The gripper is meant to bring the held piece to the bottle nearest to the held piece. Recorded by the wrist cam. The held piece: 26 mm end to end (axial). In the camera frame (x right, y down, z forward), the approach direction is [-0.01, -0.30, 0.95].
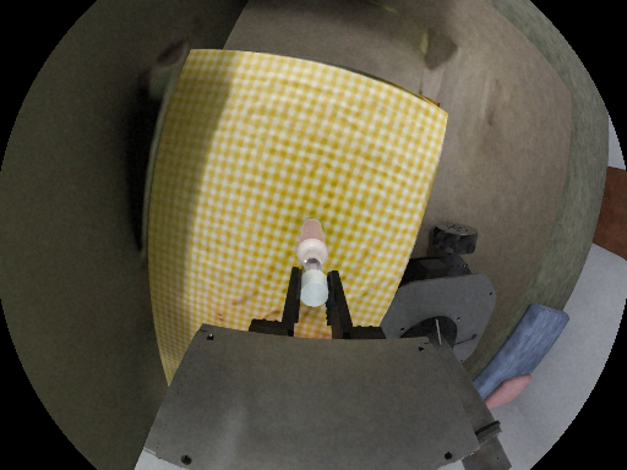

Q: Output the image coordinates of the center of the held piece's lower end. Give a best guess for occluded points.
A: (313, 280)

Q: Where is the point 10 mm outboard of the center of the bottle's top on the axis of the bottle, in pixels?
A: (312, 269)

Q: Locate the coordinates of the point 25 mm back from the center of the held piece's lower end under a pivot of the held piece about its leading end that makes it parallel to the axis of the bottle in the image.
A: (313, 294)

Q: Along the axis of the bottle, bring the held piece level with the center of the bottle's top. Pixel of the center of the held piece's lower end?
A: (313, 270)

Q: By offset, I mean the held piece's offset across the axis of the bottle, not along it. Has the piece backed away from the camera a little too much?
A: Yes

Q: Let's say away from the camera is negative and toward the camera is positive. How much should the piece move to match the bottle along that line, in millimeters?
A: +5.9 mm
